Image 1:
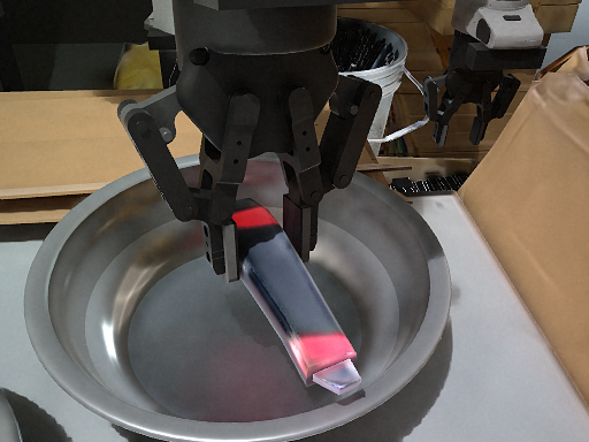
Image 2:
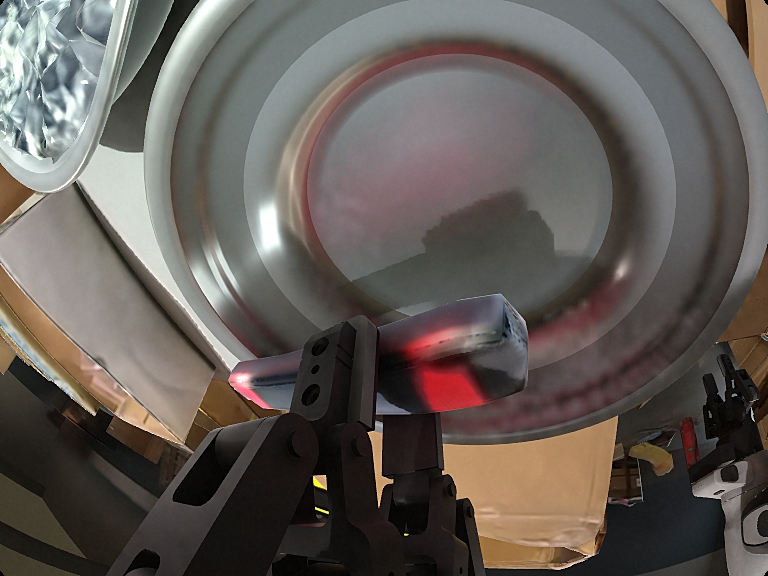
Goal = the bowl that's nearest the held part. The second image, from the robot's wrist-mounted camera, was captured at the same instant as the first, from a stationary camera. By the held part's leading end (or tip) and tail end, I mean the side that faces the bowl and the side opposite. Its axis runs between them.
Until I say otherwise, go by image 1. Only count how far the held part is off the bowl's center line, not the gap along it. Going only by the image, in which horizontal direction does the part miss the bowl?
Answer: Rightward

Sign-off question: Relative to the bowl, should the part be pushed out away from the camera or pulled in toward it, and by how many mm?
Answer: Out away from the camera, 38.4 mm
